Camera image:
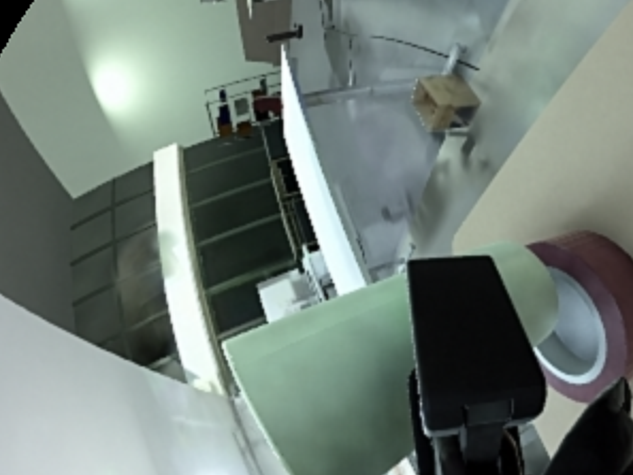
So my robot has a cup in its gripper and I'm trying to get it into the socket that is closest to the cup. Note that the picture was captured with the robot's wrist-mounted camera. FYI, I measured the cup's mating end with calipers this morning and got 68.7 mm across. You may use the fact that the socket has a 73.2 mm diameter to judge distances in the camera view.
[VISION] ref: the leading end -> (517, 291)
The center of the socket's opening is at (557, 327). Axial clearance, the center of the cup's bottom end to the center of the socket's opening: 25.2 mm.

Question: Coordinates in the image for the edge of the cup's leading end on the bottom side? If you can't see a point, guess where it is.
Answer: (543, 337)
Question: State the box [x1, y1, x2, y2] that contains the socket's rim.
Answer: [523, 275, 598, 376]
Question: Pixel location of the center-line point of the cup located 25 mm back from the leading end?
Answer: (488, 308)
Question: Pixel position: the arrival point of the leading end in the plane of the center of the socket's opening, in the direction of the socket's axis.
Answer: (547, 279)
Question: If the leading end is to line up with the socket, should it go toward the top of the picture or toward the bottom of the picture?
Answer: Down
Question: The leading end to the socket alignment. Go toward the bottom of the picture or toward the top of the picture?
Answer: Down
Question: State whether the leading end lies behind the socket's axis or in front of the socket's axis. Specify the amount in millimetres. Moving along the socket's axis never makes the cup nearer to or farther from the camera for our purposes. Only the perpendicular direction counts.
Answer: Unclear from this view: probably between 21.0 mm in front and 10.0 mm in front. I'd look again from closer, or from another side.
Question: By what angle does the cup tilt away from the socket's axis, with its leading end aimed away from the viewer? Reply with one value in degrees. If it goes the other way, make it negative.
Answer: 8
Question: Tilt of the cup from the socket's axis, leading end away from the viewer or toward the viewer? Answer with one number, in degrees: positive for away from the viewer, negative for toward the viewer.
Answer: 8
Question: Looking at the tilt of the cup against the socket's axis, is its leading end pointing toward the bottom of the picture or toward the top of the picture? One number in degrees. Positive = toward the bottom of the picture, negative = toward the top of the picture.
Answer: -6
